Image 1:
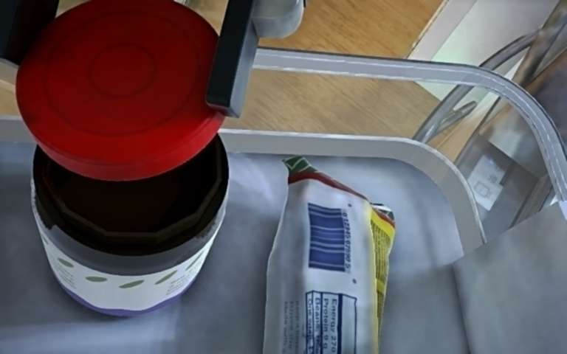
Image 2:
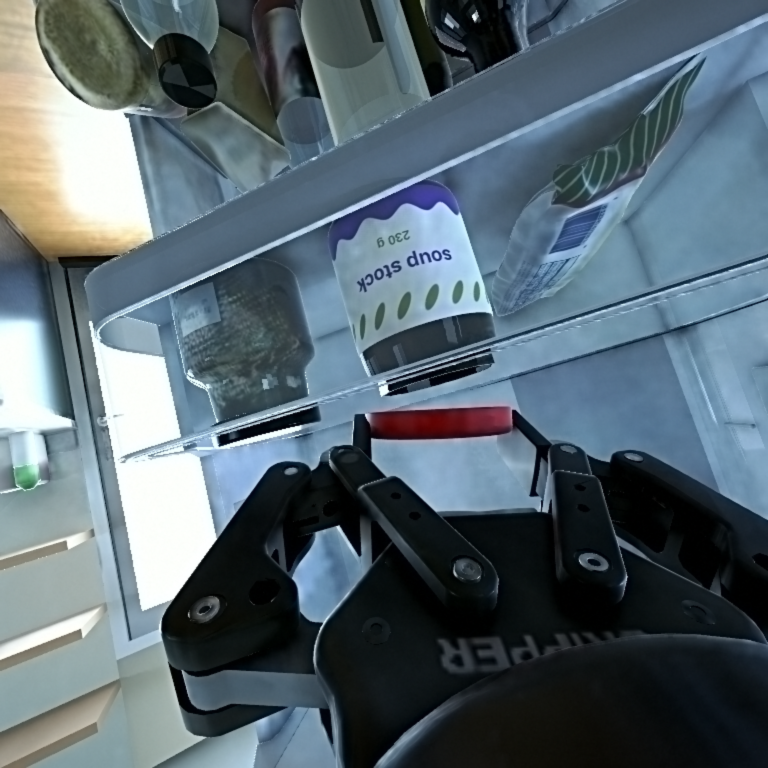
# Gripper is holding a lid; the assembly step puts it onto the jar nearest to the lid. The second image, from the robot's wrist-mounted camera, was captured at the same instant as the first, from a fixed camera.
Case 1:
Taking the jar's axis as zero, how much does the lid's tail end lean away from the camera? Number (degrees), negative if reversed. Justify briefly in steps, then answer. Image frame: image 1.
Leading end at [130, 91]
10 mm back along its center line: [123, 71]
If it were straight, that would be at [130, 72]
The difference has a component of 0.9 px farther from the camera
At about 2.74 px/mm, that's 0.9 / 2.74 = 0.3 mm
Its tail end leans asin(0.3 / 10) = 2° that way, so its leading end points closer to the camera
So: 2

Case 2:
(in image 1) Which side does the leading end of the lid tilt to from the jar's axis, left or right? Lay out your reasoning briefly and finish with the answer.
Leading end at [130, 91]
10 mm back along its center line: [123, 71]
If it were straight, that would be at [130, 72]
The difference has a component of 7.1 px left
At about 3.44 px/mm, that's 7.1 / 3.44 = 2.1 mm
Its tail end leans asin(2.1 / 10) = 12° that way, so its leading end points right
So: Right

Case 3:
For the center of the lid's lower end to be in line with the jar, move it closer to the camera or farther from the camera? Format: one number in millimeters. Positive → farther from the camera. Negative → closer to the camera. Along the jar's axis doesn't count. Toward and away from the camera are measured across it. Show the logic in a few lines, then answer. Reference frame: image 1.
Image 1: leading end at [130, 91], jar at [135, 155]
Image 2: leading end at [436, 409], jar at [437, 381]
Let g be the gap along the axis, d the offset away from image 1's camera, and s the offset to the right in image 1
s ≈ -2.0 mm
In image 1 it looks 20.2 mm out along the axis: 0.46 g + 0.89 d + 0.01 s = 20.2
In image 2 it looks 11.9 mm out along the axis: 1.0 g - 0.07 d - 0.01 s = 11.9
Solving: g = 13.0 mm, d = 16.0 mm
So: -16.0

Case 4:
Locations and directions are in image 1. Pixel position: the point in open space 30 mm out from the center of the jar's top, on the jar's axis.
[137, 106]

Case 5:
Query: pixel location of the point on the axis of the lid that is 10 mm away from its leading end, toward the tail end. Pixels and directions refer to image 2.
[437, 431]

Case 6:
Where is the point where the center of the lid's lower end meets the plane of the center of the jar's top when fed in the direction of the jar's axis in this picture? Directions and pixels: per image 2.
[428, 381]

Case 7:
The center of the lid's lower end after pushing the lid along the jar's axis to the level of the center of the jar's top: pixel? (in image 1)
[130, 113]
